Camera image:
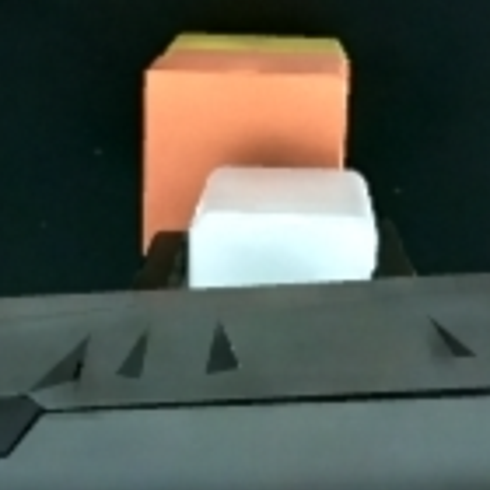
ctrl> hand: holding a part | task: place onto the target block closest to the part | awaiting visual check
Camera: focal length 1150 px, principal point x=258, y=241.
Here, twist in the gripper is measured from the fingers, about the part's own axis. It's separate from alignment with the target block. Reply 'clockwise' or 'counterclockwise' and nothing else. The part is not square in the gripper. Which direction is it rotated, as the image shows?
clockwise

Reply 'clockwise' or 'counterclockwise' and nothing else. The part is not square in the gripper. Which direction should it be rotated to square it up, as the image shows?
counterclockwise

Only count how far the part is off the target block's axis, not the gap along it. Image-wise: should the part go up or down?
Up

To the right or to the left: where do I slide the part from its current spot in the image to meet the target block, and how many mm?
To the left, 7.1 mm

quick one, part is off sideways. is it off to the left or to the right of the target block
to the right
